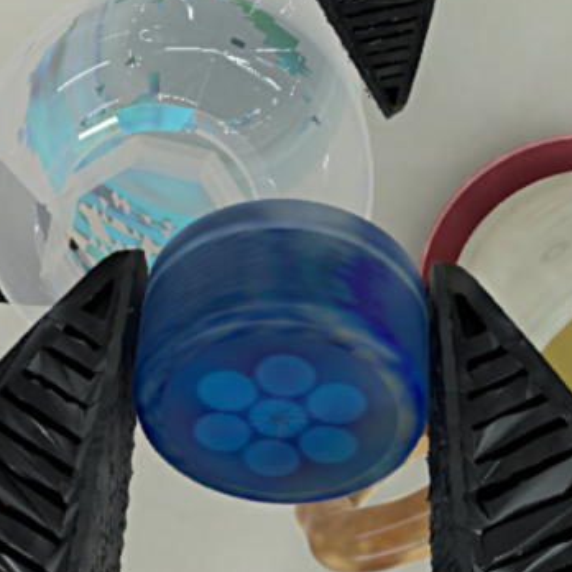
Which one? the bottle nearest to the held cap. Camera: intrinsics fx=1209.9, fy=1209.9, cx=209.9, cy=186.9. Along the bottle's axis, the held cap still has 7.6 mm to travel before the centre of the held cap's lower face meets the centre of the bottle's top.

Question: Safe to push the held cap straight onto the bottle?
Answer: Not yet. Tilt the held cap's back end 25° toward the viewer, pivoting on its leading end. Move the held cap 16 mm to the left. Then guide it straight on.

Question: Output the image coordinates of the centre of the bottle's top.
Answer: (146, 260)

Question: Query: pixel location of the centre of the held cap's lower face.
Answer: (284, 304)

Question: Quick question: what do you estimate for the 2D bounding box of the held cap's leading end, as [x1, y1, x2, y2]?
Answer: [146, 195, 426, 399]

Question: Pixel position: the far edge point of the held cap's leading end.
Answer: (265, 397)

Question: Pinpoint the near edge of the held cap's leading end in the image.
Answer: (307, 197)

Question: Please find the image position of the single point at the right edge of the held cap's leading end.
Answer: (423, 323)

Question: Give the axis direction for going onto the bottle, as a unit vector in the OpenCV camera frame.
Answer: [0.05, -0.23, 0.97]

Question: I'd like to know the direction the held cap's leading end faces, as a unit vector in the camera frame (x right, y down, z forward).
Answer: [0.09, -0.62, 0.78]

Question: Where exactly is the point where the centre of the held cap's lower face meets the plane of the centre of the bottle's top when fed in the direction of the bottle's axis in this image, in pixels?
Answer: (284, 283)

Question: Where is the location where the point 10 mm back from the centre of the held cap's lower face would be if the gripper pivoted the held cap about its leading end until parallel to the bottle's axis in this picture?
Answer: (286, 335)
